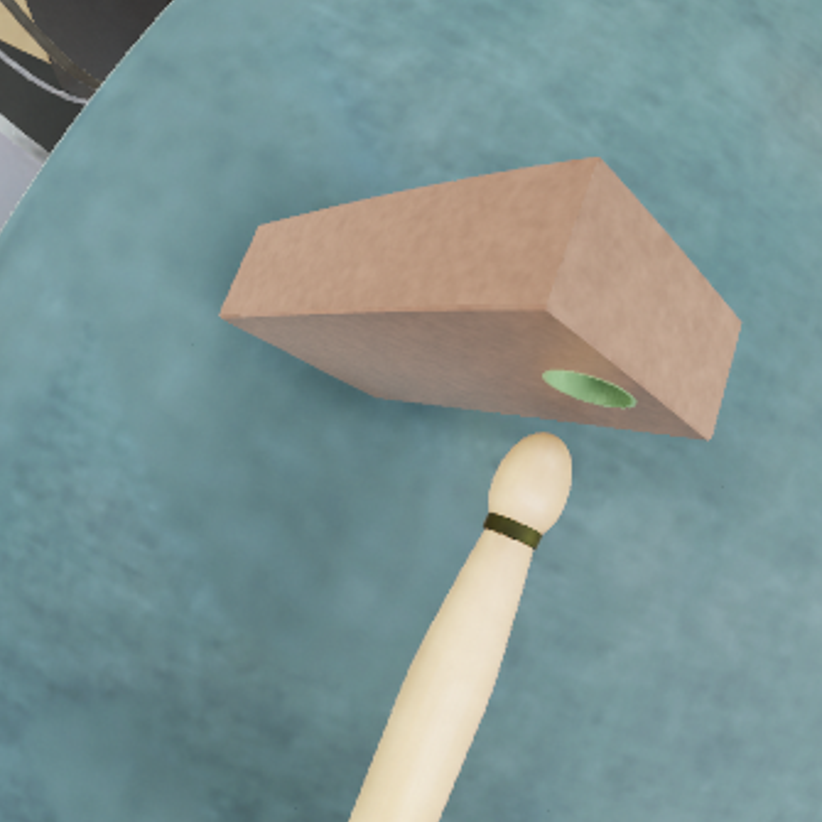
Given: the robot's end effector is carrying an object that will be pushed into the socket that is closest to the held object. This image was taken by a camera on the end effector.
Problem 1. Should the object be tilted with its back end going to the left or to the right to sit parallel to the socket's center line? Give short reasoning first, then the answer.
Leading end at (552, 435)
50 mm back along its center line: (448, 686)
If it were straight, that would be at (471, 693)
The difference has a component of 24.5 px to the left
At about 5.52 px/mm, that's 24.5 / 5.52 = 4.4 mm
Its back end leans asin(4.4 / 50) = 5° that way, so its leading end points to the right
Final answer: Right

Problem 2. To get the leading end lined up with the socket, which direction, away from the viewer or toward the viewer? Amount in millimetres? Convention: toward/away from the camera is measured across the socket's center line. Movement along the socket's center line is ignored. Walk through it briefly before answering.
Leading end at (552, 435), socket at (589, 389)
Gap along the axis ≈ 5.3 mm
Pushed straight in, it lands at (561, 409)
Its miss has a component of 26.9 px away from the viewer
Scale that way ≈ 1.4 px/mm
Offset = 26.9 / 1.4 = 19.2 mm
Final answer: 19.2 mm toward

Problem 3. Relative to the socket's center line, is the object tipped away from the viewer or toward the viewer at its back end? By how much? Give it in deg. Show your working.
If it were straight, the object would be seen about 79° from end-on
It's seen about 77° from end-on
Its back end leans 79 - 77 = 2° toward the viewer, so its leading end points away from the viewer
Final answer: 2° toward
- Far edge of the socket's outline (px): (585, 400)
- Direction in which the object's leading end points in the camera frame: [0.37, -0.90, 0.21]
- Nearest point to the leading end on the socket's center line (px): (579, 420)
